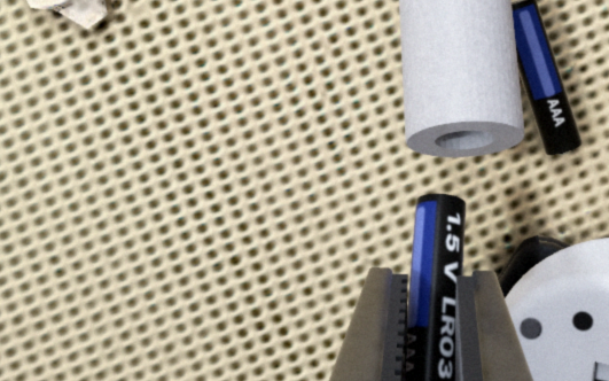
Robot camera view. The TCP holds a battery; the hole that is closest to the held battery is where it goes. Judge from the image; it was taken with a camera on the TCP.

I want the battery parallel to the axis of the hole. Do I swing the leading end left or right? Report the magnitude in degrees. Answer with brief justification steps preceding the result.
Leading end at (441, 199)
30 mm back along its center line: (431, 347)
If it were straight, that would be at (450, 350)
The difference has a component of 18.5 px left
At about 5.11 px/mm, that's 18.5 / 5.11 = 3.6 mm
Its back end leans asin(3.6 / 30) = 7° that way, so its leading end points right
Answer: 7° left
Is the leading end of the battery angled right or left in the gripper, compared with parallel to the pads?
right
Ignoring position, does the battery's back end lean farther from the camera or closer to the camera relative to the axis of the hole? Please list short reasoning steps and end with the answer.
If it were straight, the battery would be seen about 76° from end-on
It's seen about 71° from end-on
Its back end leans 76 - 71 = 5° closer to the camera, so its leading end points farther from the camera
Answer: closer
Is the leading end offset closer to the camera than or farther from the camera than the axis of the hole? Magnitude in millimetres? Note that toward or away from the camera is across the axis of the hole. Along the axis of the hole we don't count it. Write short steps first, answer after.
Leading end at (441, 199), hole at (465, 140)
Gap along the axis ≈ 10.4 mm
Pushed straight in, it lands at (438, 152)
Its miss has a component of 10.2 px farther from the camera
Scale that way ≈ 1.4 px/mm
Offset = 10.2 / 1.4 = 7.3 mm
Answer: 7.3 mm farther
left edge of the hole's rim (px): (434, 142)
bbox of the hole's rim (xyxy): [434, 130, 495, 149]
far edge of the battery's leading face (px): (441, 208)
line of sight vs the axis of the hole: 73°
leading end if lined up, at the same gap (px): (468, 189)
